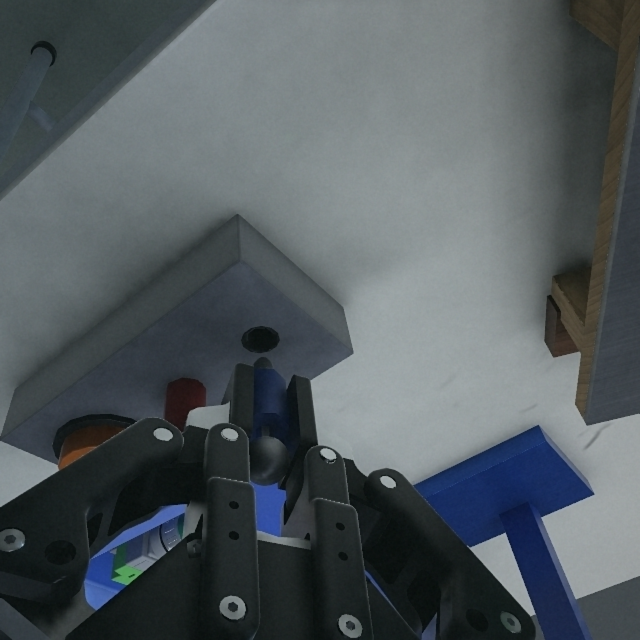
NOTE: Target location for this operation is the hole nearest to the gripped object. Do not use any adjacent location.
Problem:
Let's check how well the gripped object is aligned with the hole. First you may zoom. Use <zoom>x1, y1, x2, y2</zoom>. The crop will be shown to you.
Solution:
<zoom>170, 290, 330, 450</zoom>
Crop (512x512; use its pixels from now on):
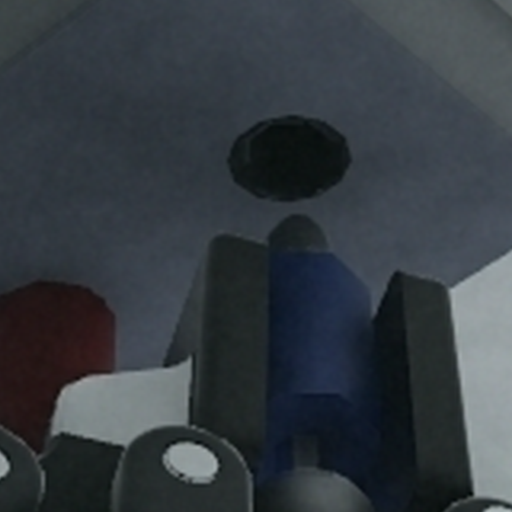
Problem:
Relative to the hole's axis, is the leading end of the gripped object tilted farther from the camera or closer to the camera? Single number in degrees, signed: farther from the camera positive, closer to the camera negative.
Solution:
17
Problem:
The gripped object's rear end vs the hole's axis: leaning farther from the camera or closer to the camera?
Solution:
closer
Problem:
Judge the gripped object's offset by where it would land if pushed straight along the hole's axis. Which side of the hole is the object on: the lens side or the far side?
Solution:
the far side
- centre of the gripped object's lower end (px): (297, 230)
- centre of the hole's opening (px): (289, 159)
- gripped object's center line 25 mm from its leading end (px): (300, 343)
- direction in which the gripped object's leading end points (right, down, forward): [-0.10, -0.45, 0.89]
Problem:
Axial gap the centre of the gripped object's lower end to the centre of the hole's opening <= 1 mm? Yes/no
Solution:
no
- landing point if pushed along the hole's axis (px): (294, 191)
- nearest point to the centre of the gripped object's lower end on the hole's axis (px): (292, 198)
